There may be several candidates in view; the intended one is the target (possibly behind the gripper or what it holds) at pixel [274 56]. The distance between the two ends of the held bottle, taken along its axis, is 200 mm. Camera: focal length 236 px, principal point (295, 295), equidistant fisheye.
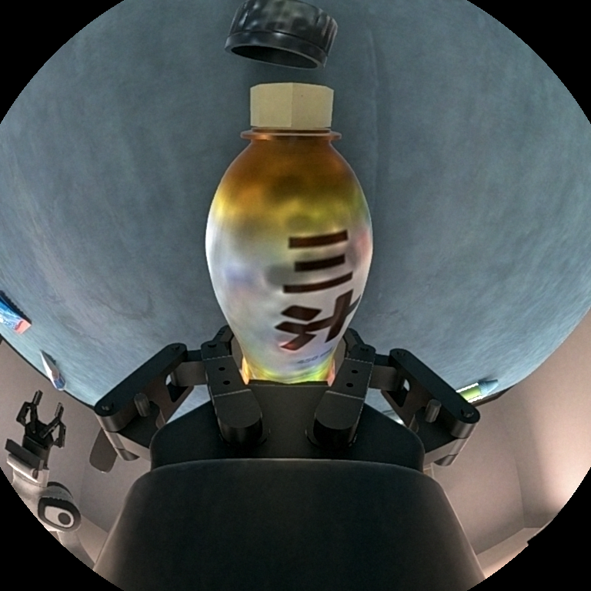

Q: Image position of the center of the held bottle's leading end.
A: (292, 86)
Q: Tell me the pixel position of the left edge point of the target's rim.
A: (231, 51)
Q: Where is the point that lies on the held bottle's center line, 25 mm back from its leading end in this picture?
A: (290, 158)
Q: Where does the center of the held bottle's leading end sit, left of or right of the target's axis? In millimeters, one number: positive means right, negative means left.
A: +7.8
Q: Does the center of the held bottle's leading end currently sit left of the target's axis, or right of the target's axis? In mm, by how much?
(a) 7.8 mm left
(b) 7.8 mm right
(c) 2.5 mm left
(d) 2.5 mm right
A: b
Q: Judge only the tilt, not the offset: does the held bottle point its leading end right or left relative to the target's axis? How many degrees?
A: 13 degrees left
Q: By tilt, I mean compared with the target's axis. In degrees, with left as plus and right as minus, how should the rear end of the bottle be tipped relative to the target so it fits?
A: +13°
